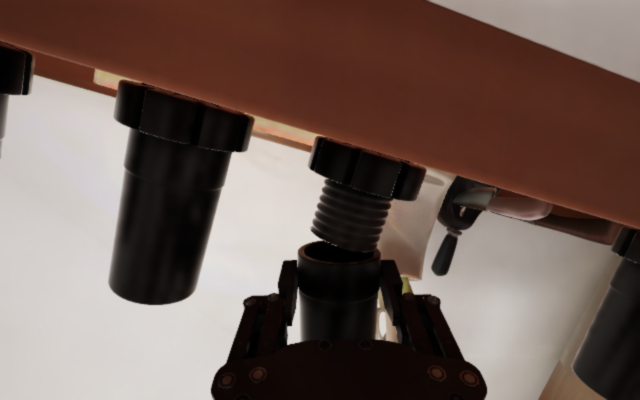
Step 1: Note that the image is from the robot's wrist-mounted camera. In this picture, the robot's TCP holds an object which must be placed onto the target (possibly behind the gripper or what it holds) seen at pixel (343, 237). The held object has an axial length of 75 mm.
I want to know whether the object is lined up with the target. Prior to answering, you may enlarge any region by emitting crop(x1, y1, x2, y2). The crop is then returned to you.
crop(240, 160, 430, 350)
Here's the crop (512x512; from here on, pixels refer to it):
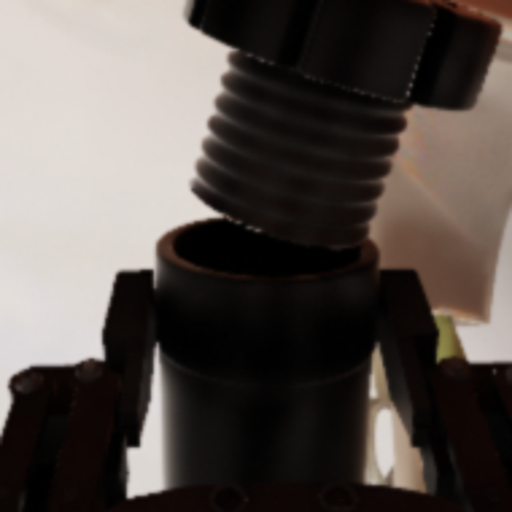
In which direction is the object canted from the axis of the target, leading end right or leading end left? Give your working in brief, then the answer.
Leading end at (266, 244)
30 mm back along its center line: (264, 389)
If it were straight, that would be at (222, 380)
The difference has a component of 42.4 px right
At about 5.06 px/mm, that's 42.4 / 5.06 = 8.4 mm
Its back end leans asin(8.4 / 30) = 16° that way, so its leading end points left
Answer: Left
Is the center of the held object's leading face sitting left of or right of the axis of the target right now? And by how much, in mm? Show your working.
Leading end at (266, 244), target at (278, 207)
Gap along the axis ≈ 7.6 mm
Pushed straight on, it lands at (278, 208)
Its miss has a component of 0.2 px right
Scale that way ≈ 5.25 px/mm
Offset = 0.2 / 5.25 = 0.0 mm
Answer: 0.0 mm
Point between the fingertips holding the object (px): (266, 308)
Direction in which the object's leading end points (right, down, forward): [0.01, -0.99, -0.16]
